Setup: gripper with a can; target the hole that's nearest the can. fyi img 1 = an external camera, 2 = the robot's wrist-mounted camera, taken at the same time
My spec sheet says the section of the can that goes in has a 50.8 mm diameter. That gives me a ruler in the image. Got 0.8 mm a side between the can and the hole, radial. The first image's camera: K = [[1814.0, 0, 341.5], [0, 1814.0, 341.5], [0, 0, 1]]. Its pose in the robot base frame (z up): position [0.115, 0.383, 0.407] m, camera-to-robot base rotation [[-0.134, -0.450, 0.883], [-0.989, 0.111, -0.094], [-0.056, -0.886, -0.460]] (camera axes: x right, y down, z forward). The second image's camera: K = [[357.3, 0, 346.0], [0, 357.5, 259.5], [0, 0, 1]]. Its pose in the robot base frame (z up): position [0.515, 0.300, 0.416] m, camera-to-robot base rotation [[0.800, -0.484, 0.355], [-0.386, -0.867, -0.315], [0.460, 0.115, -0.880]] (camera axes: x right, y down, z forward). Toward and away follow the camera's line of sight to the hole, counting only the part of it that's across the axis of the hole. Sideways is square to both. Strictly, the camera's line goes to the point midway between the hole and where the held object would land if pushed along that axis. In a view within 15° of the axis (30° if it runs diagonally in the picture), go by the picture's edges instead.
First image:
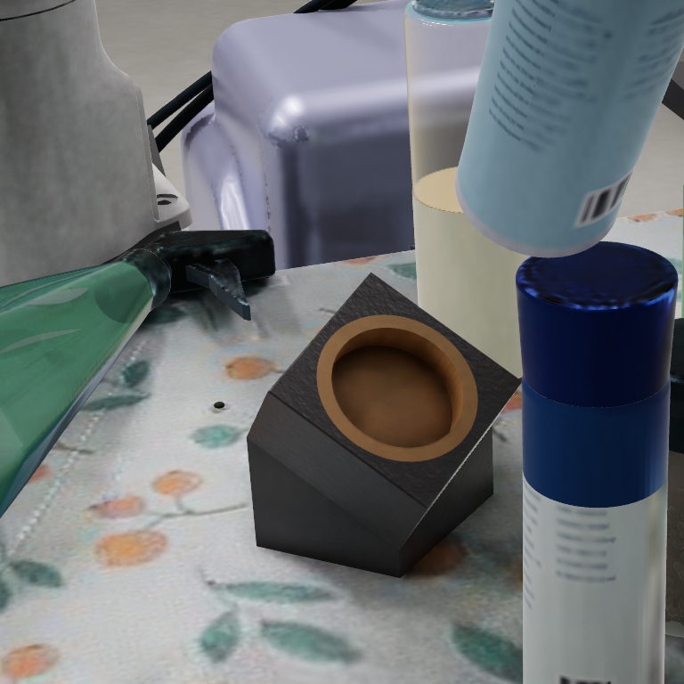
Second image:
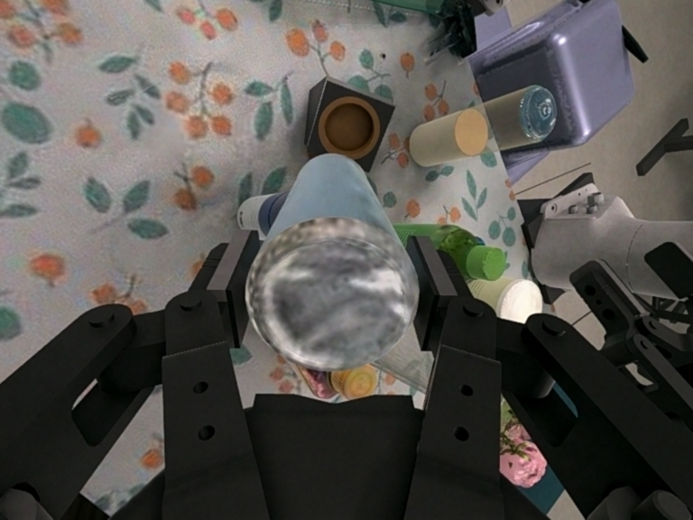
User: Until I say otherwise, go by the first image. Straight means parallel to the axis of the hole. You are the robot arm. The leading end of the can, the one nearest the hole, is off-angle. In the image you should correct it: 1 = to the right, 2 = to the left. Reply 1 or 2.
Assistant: 2
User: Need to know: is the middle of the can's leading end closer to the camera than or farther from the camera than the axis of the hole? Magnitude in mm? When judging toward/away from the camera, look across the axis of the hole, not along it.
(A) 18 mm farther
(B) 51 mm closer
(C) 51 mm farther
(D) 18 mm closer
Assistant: D
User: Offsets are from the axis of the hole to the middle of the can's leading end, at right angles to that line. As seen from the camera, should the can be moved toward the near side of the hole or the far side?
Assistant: far
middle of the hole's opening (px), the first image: (397, 386)
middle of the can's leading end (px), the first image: (537, 191)
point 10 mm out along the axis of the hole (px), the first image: (405, 373)
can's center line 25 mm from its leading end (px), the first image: (553, 138)
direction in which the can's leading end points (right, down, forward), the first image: [-0.10, 0.56, 0.82]
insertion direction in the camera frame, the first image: [-0.26, 0.51, 0.82]
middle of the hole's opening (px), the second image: (349, 129)
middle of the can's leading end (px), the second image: (332, 191)
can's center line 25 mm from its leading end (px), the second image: (332, 201)
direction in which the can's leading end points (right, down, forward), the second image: [-0.04, -0.41, 0.91]
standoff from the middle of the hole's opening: 155 mm
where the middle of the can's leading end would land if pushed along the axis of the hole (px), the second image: (331, 132)
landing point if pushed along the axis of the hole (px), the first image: (393, 429)
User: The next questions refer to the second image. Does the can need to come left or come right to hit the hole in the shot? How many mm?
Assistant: Right, 19 mm
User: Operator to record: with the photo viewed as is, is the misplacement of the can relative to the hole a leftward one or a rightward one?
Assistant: Leftward
